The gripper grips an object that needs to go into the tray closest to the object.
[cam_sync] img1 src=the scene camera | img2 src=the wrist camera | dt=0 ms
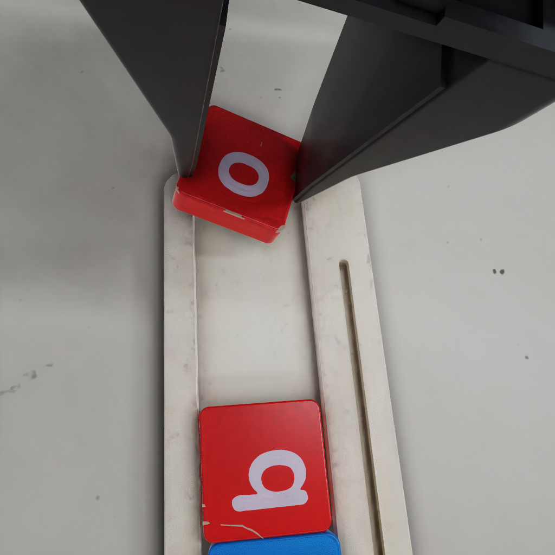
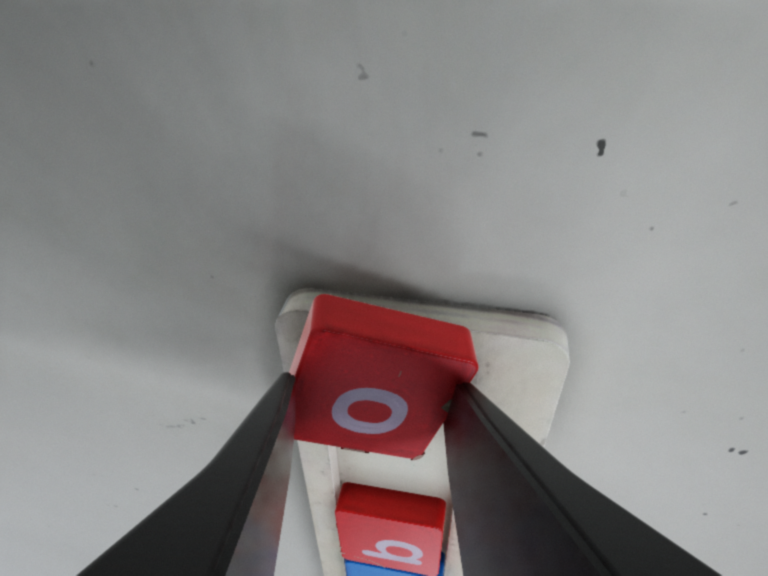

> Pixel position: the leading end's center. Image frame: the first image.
[238, 182]

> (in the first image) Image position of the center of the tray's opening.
[254, 288]

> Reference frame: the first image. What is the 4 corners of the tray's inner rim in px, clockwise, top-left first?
[191, 184], [302, 181], [325, 407], [197, 416]

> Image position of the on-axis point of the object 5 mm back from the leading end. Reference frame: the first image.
[242, 174]

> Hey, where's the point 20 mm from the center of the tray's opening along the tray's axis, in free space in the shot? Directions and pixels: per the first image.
[257, 264]

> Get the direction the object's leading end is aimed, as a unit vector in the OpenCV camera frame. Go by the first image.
[-0.30, 0.34, 0.89]

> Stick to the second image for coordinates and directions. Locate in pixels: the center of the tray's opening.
[392, 438]

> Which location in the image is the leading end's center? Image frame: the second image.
[372, 366]

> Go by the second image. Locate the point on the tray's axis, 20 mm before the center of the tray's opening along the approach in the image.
[376, 514]

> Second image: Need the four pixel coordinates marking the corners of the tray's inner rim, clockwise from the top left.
[312, 328], [476, 350], [452, 519], [335, 498]

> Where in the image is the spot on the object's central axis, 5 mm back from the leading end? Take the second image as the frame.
[372, 385]

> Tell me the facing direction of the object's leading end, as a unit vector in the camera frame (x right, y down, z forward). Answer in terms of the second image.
[-0.04, -0.63, 0.78]

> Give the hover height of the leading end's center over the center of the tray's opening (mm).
5.5 mm

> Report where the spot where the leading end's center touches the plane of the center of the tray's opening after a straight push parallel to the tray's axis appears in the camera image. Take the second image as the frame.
[377, 347]

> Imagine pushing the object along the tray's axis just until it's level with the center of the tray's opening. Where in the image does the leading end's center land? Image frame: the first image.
[238, 191]

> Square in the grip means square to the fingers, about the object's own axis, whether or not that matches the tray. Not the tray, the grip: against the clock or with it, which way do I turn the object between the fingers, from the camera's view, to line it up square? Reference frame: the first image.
against

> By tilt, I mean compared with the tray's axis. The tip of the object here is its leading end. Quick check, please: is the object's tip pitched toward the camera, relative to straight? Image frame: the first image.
Yes

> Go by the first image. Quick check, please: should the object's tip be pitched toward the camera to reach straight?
No

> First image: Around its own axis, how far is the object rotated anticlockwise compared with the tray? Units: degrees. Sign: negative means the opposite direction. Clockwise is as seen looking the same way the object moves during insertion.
-20

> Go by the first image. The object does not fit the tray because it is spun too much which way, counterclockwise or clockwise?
clockwise

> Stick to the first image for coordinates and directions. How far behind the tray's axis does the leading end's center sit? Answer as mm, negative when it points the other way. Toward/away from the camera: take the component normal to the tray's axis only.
31.3

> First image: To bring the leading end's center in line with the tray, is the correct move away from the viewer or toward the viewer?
toward

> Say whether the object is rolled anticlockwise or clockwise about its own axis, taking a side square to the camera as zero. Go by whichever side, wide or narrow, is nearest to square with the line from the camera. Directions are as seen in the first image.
anticlockwise

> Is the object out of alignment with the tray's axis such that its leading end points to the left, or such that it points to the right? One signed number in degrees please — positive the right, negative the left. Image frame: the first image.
-13

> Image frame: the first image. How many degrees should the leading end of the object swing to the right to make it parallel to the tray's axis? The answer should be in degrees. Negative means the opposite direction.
13
